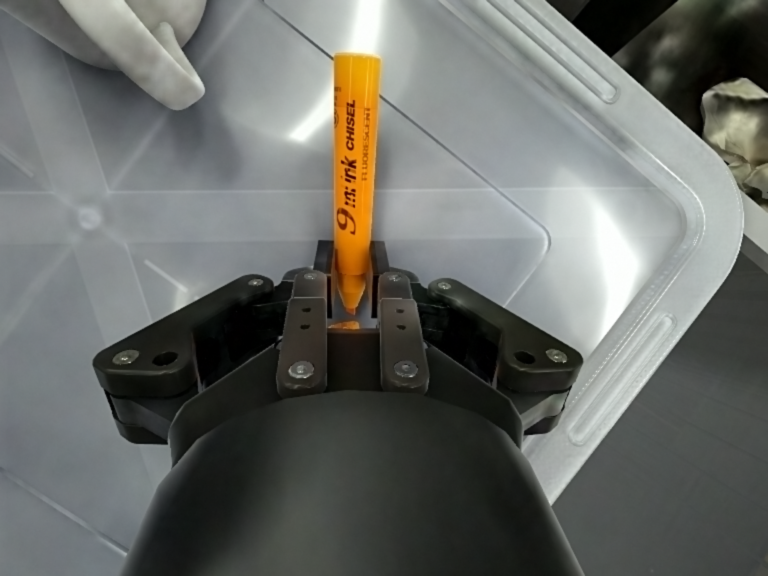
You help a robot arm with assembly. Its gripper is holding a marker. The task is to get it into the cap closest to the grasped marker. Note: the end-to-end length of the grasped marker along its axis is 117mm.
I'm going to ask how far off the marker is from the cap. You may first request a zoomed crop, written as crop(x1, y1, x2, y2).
crop(310, 260, 410, 360)
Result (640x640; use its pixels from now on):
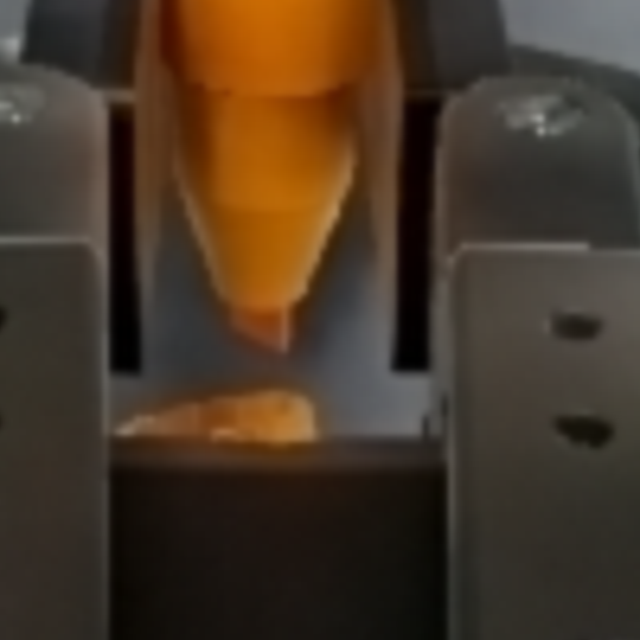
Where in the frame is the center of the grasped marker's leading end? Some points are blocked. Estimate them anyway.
[266, 346]
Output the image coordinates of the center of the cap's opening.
[211, 417]
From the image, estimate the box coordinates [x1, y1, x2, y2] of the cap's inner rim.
[128, 396, 292, 438]
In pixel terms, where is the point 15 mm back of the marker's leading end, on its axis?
[270, 182]
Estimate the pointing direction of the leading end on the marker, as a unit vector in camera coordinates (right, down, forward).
[-0.06, 0.89, 0.44]
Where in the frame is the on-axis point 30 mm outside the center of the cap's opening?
[147, 54]
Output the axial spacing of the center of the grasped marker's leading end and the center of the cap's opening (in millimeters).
5
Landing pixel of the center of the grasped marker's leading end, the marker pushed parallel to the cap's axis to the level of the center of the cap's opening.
[276, 404]
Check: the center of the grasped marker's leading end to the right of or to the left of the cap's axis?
Right
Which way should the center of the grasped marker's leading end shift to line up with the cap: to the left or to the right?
Left
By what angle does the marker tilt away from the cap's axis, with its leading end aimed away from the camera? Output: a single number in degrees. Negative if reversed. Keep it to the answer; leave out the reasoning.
22
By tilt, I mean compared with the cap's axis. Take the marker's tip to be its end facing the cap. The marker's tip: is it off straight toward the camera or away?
Away, by 22°.
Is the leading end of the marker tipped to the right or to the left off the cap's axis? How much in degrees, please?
10° left
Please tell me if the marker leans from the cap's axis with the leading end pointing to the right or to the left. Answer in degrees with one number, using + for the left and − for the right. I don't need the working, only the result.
10
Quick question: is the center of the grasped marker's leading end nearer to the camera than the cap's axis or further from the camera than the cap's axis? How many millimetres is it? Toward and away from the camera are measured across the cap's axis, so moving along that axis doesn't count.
Can't tell exactly from this view: probably between 3 mm nearer and 10 mm further. I'd look again from closer, or from another side.
